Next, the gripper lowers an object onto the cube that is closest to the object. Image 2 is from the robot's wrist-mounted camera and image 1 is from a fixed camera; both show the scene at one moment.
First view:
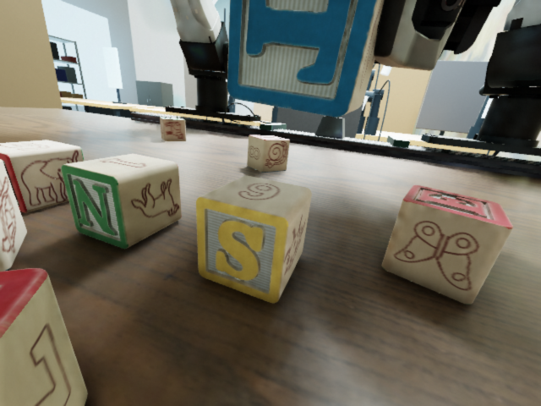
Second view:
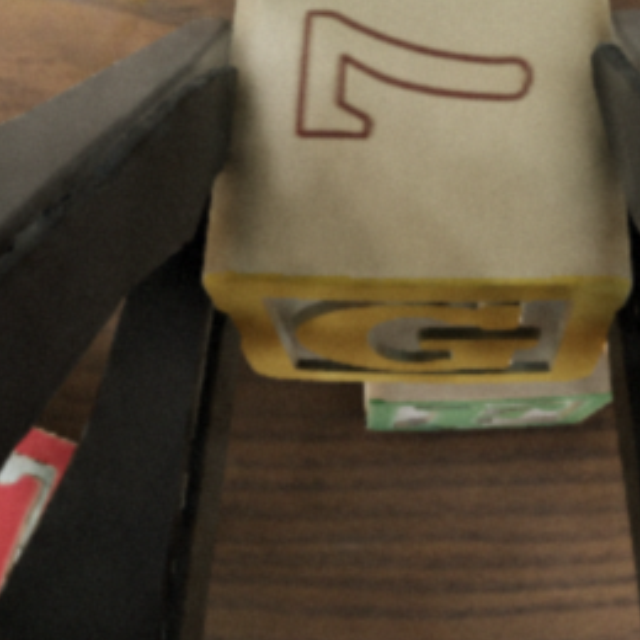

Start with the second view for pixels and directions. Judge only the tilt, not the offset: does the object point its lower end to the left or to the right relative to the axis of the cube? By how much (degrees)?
Right, 4°
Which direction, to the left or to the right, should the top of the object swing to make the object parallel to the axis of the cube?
Right
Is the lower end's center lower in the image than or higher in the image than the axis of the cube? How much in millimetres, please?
Lower, 2 mm
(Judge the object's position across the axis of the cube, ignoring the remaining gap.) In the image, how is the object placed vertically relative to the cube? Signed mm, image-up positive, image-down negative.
-2 mm
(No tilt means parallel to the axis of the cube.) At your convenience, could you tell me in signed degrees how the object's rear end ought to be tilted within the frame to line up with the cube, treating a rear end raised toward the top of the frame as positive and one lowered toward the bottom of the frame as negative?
-5°
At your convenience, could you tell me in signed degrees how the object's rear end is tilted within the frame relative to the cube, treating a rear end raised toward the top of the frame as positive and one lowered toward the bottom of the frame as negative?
+5°
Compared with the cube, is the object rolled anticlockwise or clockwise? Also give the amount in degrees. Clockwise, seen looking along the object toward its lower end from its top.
Clockwise, 2°
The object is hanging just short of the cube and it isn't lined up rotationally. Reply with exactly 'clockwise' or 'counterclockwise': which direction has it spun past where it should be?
clockwise
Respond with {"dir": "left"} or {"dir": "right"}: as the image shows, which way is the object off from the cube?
{"dir": "left"}
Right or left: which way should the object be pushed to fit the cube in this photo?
It should be pushed to the right.
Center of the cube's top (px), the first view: (260, 191)
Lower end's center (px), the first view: (300, 105)
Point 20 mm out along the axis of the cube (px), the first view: (265, 129)
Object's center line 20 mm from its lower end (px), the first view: (315, 18)
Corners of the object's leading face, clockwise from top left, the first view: (226, 97), (275, 97), (359, 111), (344, 119)
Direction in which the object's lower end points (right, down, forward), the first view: [-0.12, 0.88, 0.47]
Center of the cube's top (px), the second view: (493, 279)
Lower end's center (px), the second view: (425, 235)
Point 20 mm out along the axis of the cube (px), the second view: (514, 234)
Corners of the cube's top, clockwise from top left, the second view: (370, 165), (601, 160), (622, 393), (371, 403)
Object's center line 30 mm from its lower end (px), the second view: (419, 95)
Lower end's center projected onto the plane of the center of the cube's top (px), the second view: (411, 297)
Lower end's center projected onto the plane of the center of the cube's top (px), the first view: (289, 195)
